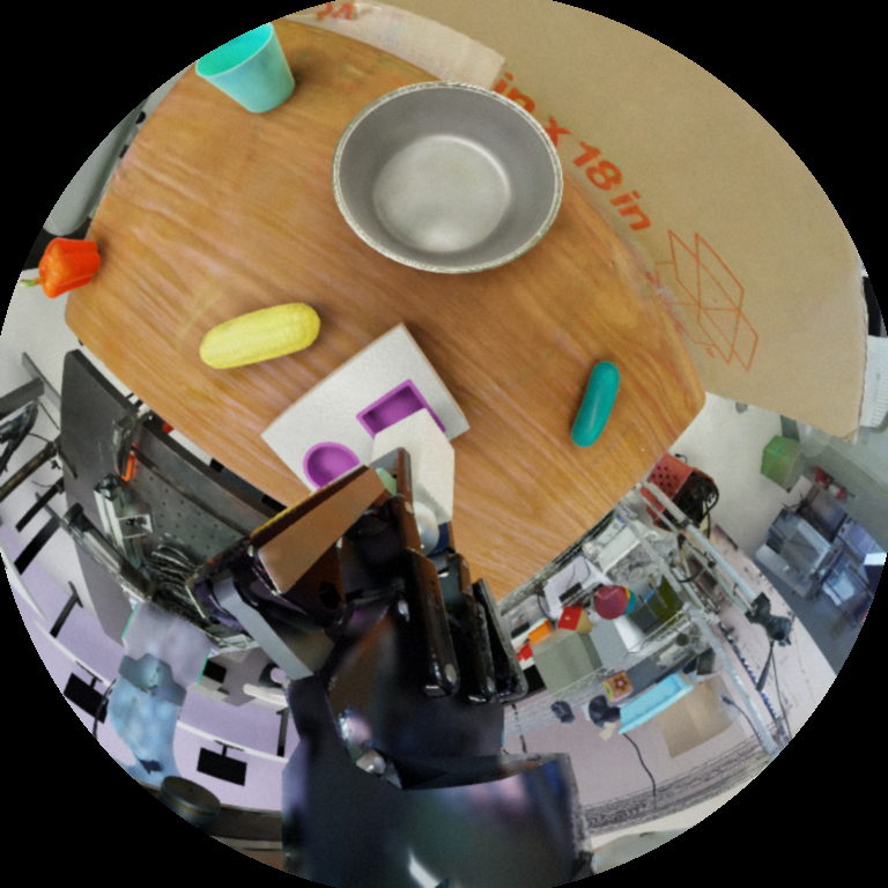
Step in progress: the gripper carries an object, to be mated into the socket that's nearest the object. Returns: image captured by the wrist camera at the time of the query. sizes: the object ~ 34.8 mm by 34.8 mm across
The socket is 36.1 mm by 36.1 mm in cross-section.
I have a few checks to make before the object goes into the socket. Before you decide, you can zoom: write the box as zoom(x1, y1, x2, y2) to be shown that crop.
zoom(300, 300, 500, 500)
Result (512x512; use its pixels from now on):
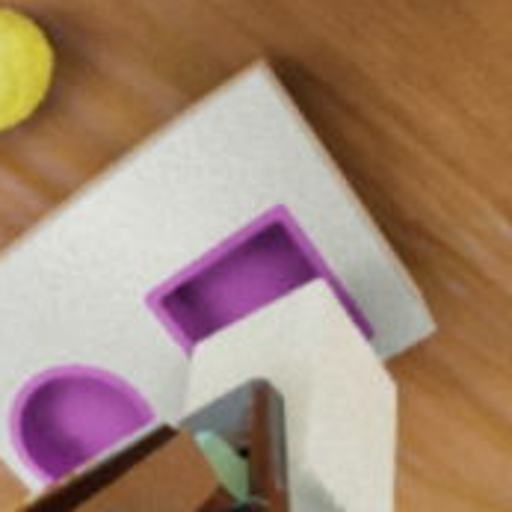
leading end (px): (296, 366)
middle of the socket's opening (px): (259, 316)
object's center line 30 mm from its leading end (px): (290, 450)
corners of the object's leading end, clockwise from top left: (192, 344), (321, 274), (399, 387), (275, 445)
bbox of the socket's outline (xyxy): [157, 217, 361, 406]
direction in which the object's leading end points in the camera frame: [-0.03, -0.57, 0.82]
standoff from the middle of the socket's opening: 16.1 mm
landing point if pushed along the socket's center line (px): (294, 337)
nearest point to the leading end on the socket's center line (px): (259, 344)

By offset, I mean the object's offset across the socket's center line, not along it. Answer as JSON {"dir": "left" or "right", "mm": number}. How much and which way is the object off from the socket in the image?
{"dir": "right", "mm": 8.6}

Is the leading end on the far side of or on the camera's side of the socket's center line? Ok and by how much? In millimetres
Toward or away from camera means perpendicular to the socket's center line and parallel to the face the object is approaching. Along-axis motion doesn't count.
far side, 5.7 mm

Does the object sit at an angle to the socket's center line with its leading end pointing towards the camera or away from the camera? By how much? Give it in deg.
towards, 8°

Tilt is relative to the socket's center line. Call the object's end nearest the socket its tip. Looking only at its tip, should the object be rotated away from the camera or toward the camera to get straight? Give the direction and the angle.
Away from the camera, 8°

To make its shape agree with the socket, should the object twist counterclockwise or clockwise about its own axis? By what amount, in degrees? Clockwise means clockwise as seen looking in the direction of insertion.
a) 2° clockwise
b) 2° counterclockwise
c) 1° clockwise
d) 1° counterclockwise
b

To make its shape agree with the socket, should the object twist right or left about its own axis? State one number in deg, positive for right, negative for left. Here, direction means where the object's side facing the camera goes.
-2

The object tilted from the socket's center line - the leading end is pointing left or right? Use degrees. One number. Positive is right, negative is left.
5

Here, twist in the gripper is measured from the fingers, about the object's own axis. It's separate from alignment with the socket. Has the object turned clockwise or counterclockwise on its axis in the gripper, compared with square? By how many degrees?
clockwise, 1°
